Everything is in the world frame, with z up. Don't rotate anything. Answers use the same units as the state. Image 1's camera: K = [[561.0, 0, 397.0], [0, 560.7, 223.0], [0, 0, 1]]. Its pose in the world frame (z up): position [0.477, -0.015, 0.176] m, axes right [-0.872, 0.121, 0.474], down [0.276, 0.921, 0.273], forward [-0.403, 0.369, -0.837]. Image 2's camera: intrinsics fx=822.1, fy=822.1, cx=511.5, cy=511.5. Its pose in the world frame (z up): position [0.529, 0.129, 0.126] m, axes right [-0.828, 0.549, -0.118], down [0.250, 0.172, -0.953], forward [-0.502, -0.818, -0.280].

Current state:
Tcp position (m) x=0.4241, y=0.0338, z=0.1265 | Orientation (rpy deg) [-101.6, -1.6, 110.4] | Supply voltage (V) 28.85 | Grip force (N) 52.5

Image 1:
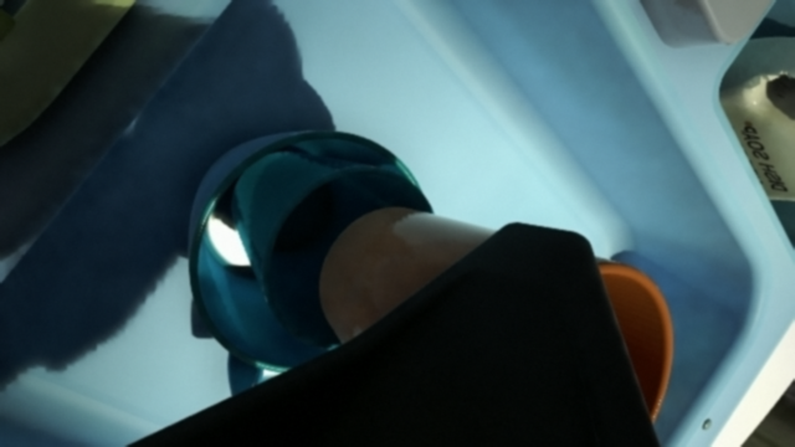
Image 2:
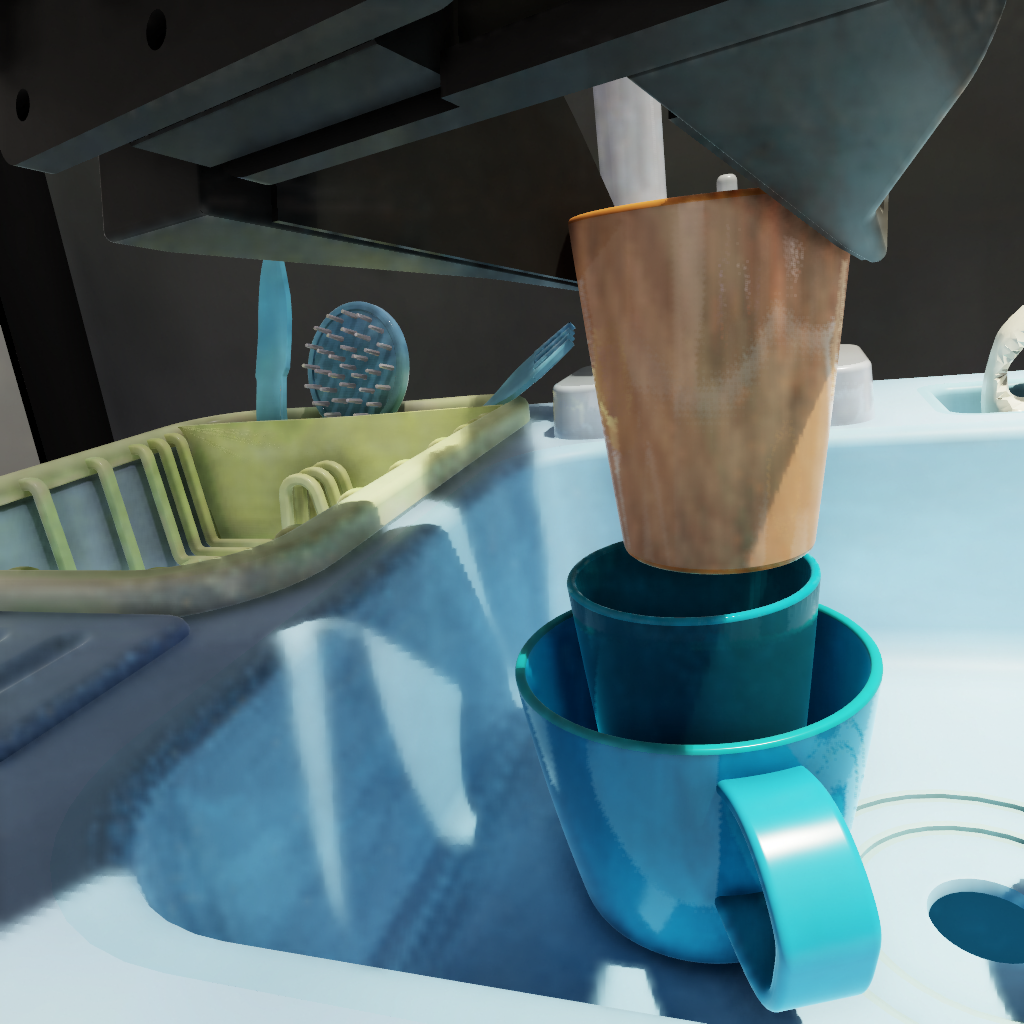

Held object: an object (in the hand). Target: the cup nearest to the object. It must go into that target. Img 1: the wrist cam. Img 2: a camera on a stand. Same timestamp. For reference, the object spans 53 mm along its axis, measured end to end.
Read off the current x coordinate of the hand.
0.4241
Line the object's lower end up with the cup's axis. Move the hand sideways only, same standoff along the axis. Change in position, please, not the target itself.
x=0.0037, y=-0.0029, z=0.0000
